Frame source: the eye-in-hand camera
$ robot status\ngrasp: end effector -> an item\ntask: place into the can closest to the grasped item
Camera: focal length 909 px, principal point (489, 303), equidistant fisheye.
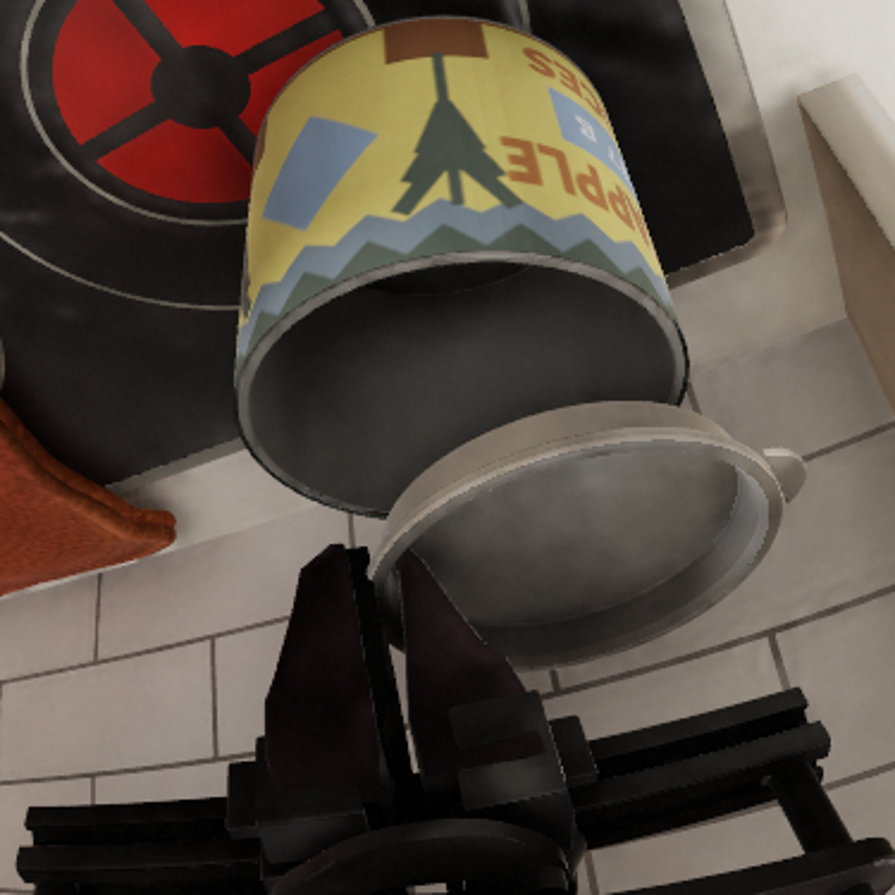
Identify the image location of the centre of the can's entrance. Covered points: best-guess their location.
(465, 413)
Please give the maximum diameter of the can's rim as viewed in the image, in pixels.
426
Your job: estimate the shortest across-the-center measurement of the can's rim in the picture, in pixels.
247
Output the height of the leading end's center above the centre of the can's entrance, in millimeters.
7
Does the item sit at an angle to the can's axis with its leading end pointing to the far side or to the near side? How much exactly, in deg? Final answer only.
5.7° to the far side
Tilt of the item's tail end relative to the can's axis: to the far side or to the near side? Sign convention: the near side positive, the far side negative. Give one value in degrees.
5.7
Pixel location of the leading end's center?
(566, 525)
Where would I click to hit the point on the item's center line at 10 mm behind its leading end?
(582, 579)
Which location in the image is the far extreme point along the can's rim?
(488, 512)
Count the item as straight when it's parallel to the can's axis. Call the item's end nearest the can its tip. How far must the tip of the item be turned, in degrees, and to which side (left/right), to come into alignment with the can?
4.6 degrees, right
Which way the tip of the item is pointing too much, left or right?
It points too much to the left.
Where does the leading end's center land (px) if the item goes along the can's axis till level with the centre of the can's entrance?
(559, 487)
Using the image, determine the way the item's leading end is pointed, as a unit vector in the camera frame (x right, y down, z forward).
[-0.19, -0.66, 0.73]
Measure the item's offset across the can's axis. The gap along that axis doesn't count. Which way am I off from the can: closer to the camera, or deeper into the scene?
Deeper into the scene.
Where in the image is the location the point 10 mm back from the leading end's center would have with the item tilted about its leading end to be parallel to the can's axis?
(577, 583)
